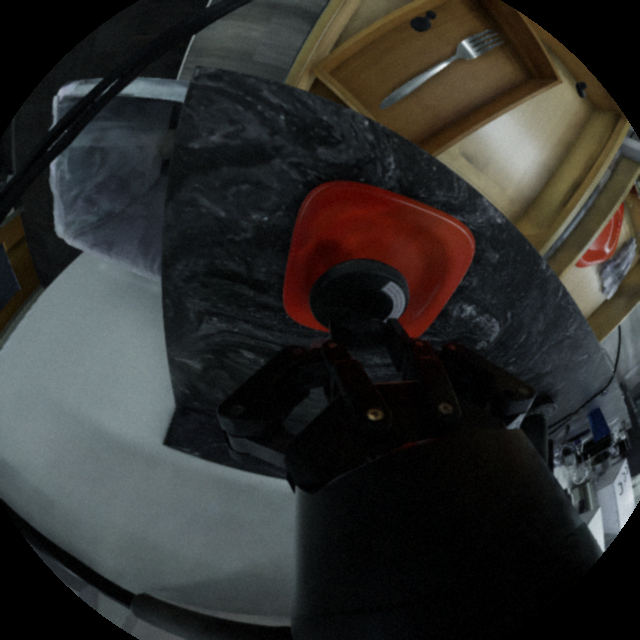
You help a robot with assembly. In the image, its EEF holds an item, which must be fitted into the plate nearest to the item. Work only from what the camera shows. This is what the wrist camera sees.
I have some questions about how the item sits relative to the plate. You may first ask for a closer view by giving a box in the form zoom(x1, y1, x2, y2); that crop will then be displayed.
zoom(180, 100, 540, 460)
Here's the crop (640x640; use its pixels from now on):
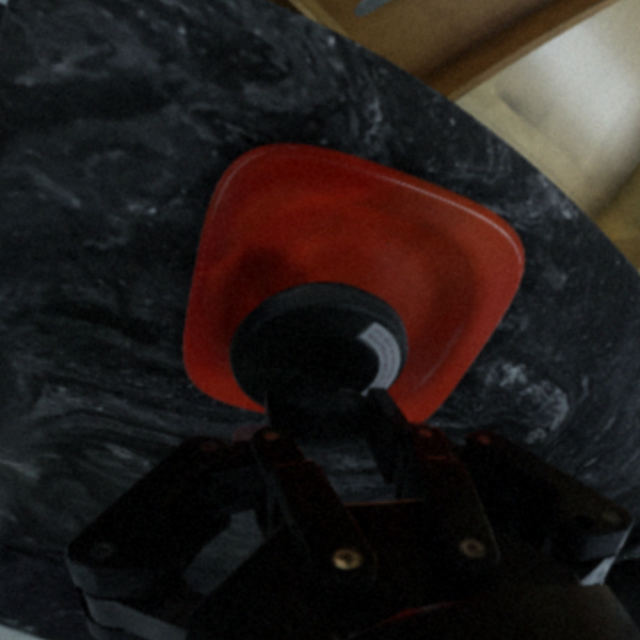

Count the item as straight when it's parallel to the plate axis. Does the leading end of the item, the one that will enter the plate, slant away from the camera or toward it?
toward

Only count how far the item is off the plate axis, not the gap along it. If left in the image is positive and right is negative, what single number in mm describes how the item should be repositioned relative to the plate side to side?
-15.1 mm

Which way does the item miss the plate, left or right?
left

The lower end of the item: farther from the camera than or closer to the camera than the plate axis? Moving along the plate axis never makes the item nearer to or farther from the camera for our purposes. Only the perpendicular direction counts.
Closer

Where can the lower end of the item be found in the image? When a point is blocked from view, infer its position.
[317, 341]

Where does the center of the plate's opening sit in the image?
[348, 324]

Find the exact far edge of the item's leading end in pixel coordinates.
[324, 388]

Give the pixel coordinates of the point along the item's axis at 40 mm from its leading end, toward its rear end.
[328, 419]

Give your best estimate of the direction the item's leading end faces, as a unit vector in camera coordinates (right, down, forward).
[-0.01, -0.79, 0.61]

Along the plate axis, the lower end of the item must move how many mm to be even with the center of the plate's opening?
20.1 mm

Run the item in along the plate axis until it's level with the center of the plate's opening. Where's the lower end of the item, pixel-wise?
[315, 315]

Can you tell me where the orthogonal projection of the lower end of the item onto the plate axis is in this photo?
[353, 351]

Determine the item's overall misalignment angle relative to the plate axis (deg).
9°
